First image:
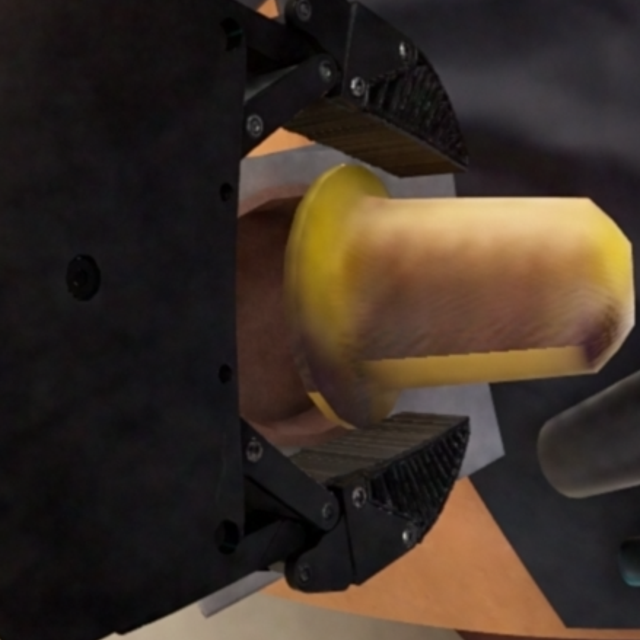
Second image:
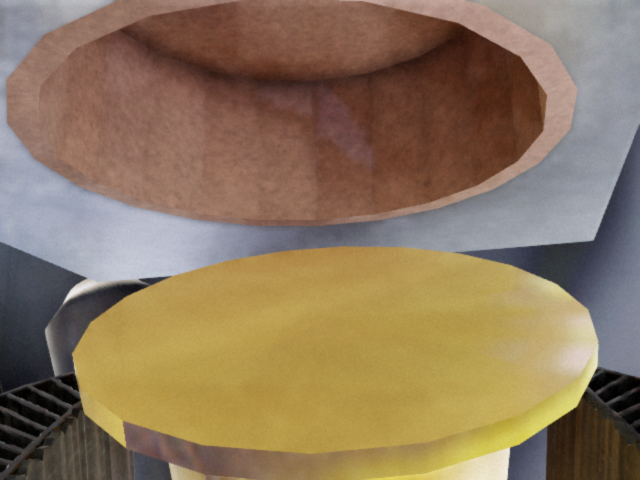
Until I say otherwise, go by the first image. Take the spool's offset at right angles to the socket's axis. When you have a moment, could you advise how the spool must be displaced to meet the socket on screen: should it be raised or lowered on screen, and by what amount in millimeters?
Lowered, 6 mm
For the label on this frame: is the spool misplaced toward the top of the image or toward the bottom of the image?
Top
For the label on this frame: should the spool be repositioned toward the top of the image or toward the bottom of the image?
Bottom
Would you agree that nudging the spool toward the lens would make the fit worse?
No
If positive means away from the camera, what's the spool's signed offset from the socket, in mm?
+5 mm
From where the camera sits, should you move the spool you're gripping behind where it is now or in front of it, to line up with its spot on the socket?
In front
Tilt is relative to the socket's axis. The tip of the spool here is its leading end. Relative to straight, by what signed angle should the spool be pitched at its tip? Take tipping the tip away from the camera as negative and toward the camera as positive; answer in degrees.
-32°
